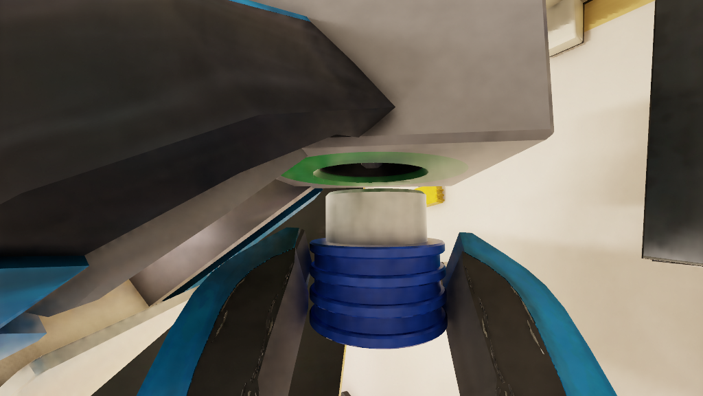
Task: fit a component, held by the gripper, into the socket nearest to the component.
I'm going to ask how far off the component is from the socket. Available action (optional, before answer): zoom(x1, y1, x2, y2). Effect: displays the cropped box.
zoom(240, 140, 490, 390)
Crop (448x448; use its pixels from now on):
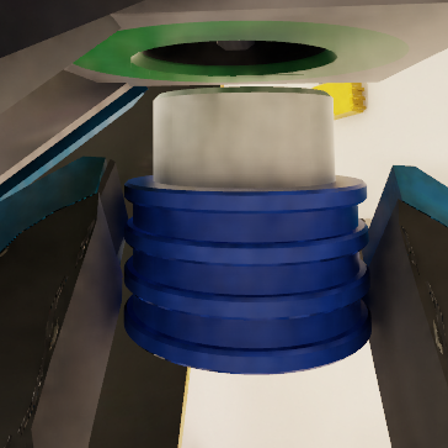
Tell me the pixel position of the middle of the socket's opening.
(231, 60)
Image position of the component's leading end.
(241, 95)
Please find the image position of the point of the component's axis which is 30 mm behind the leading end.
(244, 264)
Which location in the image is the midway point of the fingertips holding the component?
(246, 214)
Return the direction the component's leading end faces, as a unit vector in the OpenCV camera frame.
[-0.01, -1.00, 0.07]
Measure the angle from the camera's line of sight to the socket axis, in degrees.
80°
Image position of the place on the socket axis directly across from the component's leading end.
(232, 94)
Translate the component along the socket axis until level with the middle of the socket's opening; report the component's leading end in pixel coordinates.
(240, 62)
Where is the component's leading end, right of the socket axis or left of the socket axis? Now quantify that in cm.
Right, 0.17 cm
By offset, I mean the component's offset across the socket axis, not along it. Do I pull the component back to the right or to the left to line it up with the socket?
left
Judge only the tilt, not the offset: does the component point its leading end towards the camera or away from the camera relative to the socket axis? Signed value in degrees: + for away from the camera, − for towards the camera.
0
